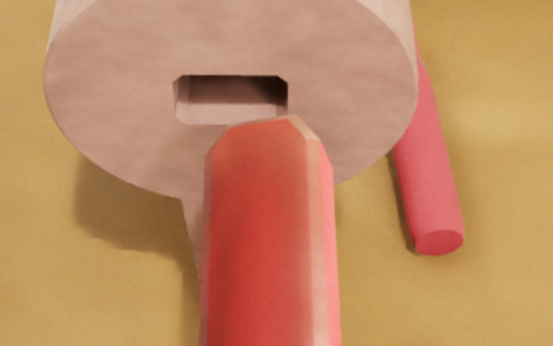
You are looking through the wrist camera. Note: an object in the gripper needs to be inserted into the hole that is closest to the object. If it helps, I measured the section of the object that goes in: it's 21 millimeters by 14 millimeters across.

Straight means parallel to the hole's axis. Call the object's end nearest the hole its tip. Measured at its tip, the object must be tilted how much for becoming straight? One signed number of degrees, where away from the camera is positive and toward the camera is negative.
+6°

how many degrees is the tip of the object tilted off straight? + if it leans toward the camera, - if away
+6°

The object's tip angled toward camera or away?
toward

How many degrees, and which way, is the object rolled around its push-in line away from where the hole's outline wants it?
15° counterclockwise.

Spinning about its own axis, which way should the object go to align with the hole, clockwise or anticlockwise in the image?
It should go clockwise.

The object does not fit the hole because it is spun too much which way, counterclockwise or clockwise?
counterclockwise

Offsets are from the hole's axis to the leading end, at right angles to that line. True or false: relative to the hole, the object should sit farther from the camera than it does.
True

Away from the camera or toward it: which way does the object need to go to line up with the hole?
away

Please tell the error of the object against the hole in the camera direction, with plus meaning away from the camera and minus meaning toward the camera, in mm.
-5 mm

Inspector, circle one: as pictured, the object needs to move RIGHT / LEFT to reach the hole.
Left
